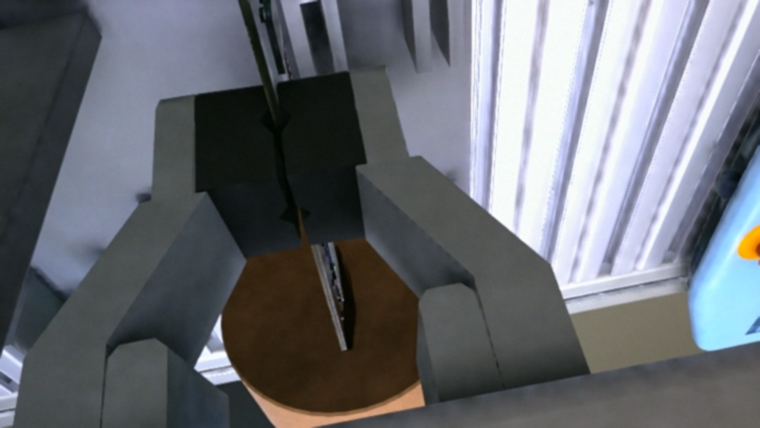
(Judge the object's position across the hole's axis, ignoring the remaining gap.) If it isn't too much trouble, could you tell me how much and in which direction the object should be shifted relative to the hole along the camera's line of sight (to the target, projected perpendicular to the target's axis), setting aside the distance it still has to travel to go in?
4 mm away from the camera

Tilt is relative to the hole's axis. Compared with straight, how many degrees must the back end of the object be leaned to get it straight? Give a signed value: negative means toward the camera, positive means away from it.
+5°

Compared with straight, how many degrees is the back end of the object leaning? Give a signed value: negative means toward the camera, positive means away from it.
-5°

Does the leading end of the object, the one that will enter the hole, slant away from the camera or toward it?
away
